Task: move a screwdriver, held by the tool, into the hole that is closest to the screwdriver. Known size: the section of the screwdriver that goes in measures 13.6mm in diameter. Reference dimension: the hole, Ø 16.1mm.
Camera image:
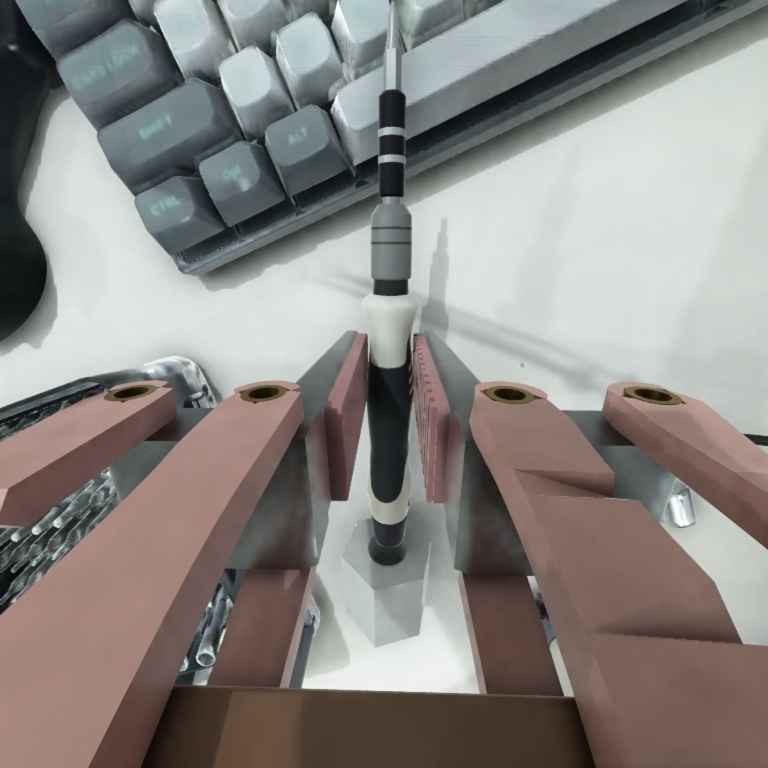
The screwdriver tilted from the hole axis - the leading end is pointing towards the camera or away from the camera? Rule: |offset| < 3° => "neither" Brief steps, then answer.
If it were straight, the screwdriver would be seen about 39° from end-on
It's seen about 43° from end-on
Its tail end leans 43 - 39 = 4° away from the camera, so its leading end points towards the camera
Final answer: towards

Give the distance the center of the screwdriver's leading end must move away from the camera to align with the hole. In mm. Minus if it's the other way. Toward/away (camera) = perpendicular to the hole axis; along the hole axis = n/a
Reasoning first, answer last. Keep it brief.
Leading end at x=389, y=540, hole at x=387, y=547
Gap along the axis ≈ 4.8 mm
Pushed straight in, it lands at x=389, y=548
Its miss has a component of 1.1 px towards the camera
Scale that way ≈ 2.2 px/mm
Offset = 1.1 / 2.2 = 0.5 mm
Final answer: 0.5

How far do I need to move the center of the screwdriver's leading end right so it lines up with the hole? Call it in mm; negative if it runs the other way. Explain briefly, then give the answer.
Leading end at x=389, y=540, hole at x=387, y=547
Gap along the axis ≈ 4.8 mm
Pushed straight in, it lands at x=389, y=548
Its miss has a component of 1.3 px right
Scale that way ≈ 2.5 px/mm
Offset = 1.3 / 2.5 = 0.5 mm
Final answer: -0.5

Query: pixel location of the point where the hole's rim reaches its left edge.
x=367, y=546

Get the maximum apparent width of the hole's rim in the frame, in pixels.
39 px

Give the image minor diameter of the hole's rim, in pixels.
35 px

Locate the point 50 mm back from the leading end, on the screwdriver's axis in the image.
x=389, y=429

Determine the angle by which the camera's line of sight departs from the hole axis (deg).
38°

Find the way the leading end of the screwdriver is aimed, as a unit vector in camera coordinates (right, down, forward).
[0.00, 0.92, 0.38]

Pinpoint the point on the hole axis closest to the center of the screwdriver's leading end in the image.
x=387, y=538

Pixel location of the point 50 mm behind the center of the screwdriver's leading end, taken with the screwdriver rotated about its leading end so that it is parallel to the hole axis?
x=389, y=434

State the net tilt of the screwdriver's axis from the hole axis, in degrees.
4°
